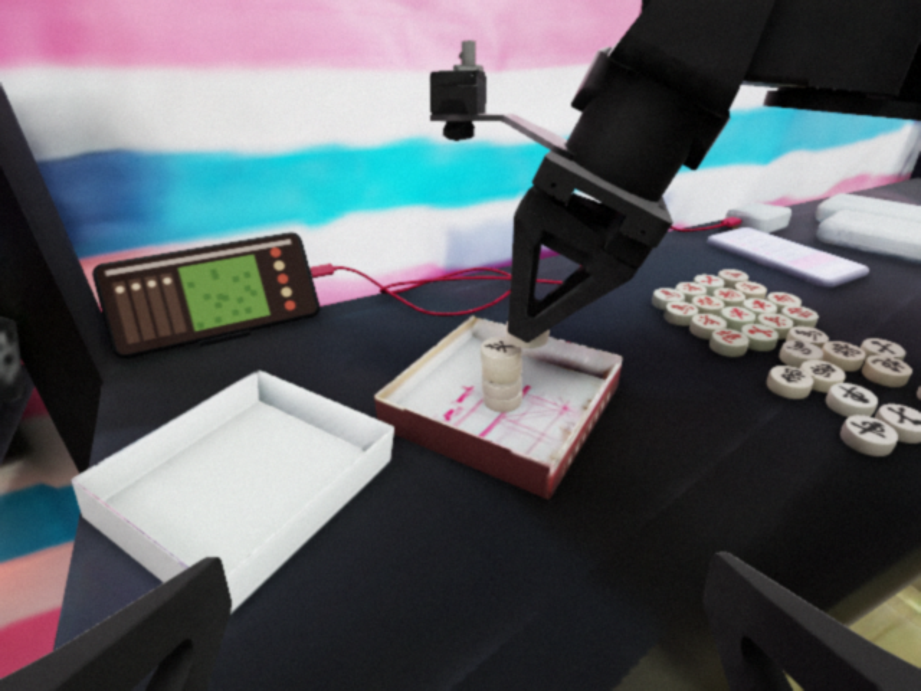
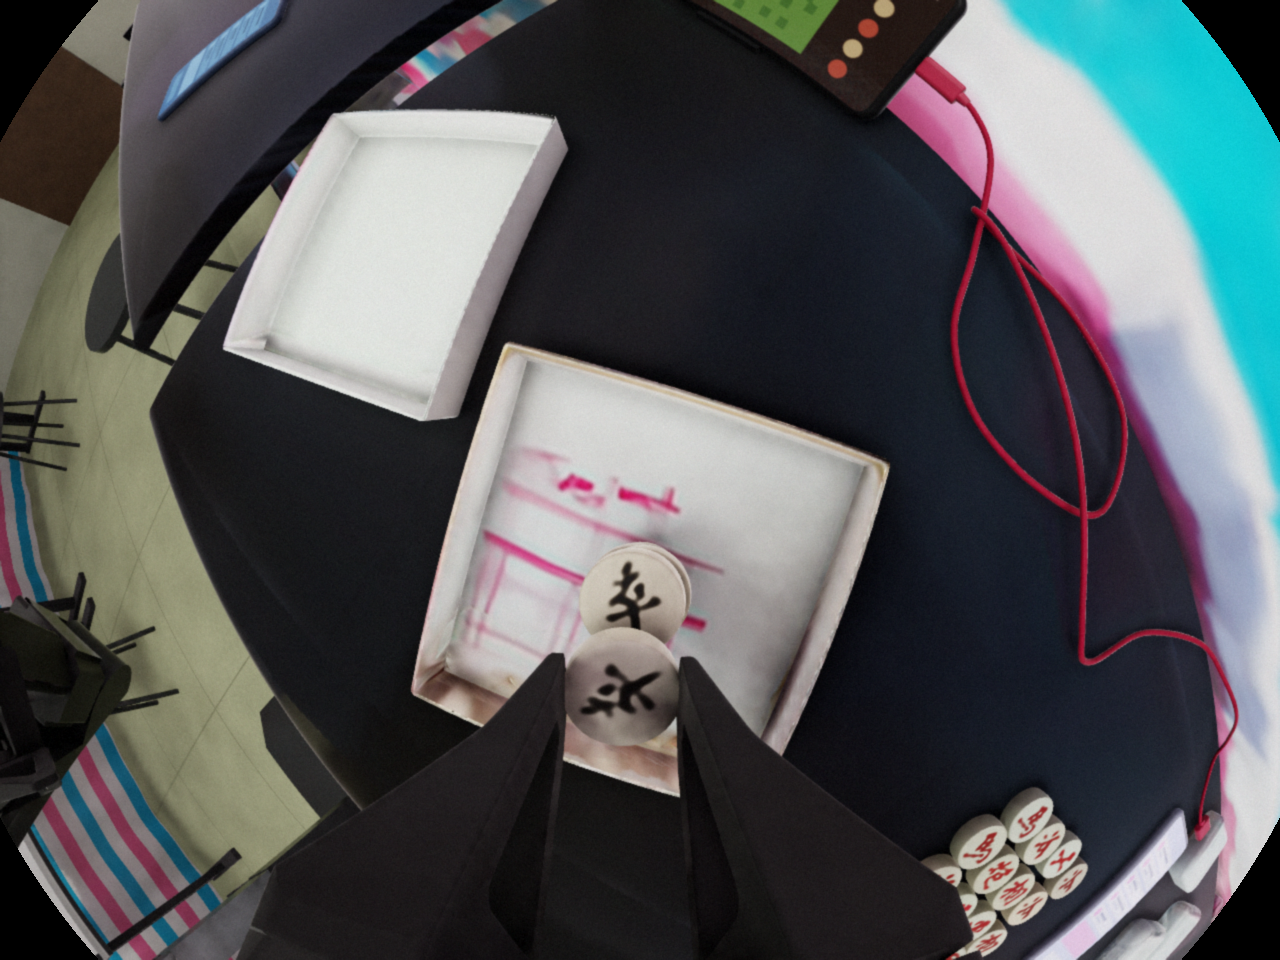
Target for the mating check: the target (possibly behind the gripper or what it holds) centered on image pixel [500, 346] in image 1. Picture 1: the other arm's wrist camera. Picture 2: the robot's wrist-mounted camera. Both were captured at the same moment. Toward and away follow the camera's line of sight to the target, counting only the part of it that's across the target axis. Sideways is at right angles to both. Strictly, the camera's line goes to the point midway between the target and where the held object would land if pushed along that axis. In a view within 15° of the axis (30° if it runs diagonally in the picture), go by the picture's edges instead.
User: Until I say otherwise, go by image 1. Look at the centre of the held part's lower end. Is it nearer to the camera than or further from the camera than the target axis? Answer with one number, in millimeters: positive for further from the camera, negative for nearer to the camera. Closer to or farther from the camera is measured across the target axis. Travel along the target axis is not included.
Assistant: -3
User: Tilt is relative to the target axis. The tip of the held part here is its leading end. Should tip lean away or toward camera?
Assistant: away
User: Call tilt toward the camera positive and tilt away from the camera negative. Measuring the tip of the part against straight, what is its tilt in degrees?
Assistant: +6°
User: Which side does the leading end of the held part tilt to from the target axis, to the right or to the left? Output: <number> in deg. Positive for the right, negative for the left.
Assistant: -1
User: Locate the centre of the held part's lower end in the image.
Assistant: [526, 339]
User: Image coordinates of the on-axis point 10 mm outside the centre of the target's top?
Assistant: [501, 333]
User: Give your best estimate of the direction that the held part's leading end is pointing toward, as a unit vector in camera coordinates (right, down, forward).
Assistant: [-0.01, 0.90, 0.43]
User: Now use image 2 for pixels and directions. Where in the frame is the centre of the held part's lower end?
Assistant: [622, 678]
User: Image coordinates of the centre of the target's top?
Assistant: [630, 605]
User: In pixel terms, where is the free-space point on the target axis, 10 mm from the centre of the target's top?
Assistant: [625, 615]
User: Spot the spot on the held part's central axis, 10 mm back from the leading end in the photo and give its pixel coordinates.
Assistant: [621, 695]
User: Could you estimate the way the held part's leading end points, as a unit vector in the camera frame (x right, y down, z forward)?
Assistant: [-0.01, 0.00, 1.00]
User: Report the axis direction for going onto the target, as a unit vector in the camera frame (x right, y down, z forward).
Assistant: [0.09, 0.02, 1.00]
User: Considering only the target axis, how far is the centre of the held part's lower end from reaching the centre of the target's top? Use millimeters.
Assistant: 8 mm
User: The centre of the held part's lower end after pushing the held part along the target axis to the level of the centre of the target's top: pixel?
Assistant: [626, 667]
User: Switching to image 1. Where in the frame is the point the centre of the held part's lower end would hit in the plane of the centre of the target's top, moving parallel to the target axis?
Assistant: [526, 350]
